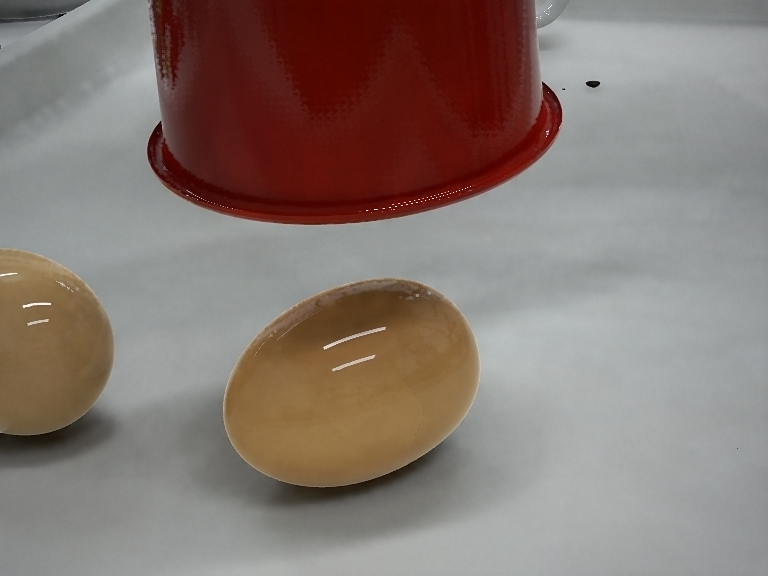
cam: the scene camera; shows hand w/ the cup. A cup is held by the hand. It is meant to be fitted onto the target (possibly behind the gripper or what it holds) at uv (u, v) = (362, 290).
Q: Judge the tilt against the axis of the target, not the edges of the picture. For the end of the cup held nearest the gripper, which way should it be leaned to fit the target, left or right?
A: right
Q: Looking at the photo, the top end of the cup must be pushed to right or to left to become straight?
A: right
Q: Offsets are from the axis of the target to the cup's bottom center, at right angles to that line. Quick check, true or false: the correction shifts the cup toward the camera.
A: True
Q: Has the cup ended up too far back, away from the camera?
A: Yes
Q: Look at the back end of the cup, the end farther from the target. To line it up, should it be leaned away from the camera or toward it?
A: Away
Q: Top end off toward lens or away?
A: toward
